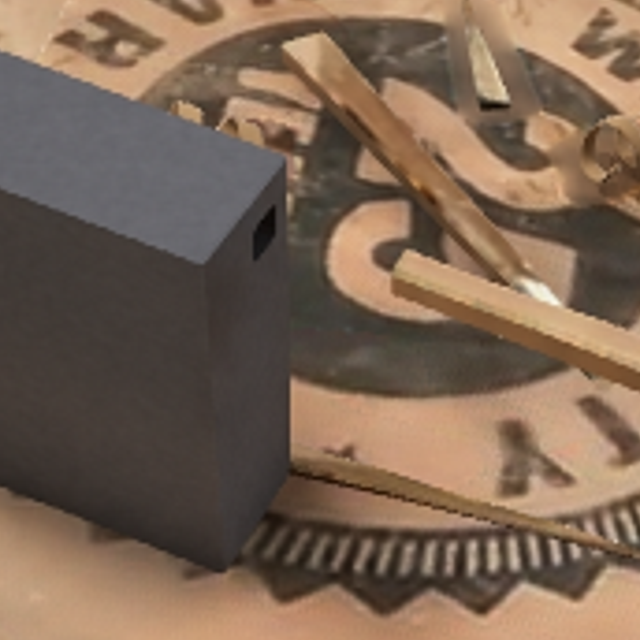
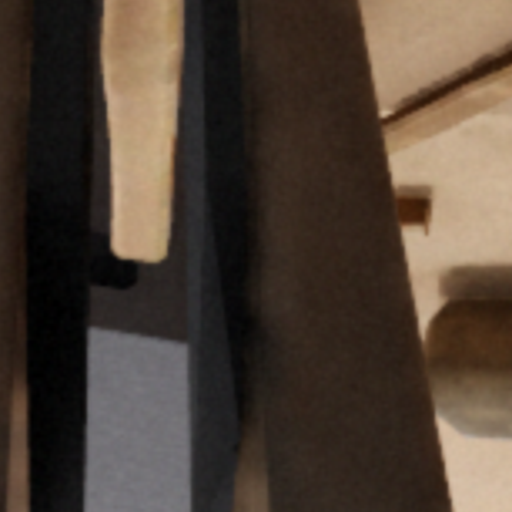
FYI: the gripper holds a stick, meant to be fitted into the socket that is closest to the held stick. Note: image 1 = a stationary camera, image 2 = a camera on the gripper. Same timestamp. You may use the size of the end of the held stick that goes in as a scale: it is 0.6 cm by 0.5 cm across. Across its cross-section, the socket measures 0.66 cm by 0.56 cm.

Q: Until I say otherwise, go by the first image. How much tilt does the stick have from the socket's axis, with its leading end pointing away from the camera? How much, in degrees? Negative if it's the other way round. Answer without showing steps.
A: 1
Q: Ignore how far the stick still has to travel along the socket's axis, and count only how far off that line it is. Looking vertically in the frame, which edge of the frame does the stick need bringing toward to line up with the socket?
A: The bottom edge
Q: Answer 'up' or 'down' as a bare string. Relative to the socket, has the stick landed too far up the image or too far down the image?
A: up
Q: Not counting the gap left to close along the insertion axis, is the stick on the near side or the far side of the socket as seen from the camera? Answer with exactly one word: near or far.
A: near
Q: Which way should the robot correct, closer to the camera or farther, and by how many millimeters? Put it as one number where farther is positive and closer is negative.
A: +8.1 mm
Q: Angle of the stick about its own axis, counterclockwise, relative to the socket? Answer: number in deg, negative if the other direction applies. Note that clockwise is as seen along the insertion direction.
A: 2
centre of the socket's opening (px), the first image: [264, 233]
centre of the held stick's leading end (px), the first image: [399, 272]
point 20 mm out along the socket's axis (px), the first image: [407, 286]
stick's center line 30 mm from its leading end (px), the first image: [627, 357]
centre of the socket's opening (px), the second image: [106, 260]
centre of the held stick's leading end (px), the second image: [141, 237]
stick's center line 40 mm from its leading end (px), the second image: [143, 20]
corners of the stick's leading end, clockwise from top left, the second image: [118, 211], [172, 219], [164, 264], [110, 256]
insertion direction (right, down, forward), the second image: [-0.02, 0.47, 0.88]
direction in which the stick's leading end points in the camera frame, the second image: [-0.03, 0.46, 0.89]
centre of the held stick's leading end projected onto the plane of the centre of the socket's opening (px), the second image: [142, 330]
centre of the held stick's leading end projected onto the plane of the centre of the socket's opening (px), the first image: [245, 214]
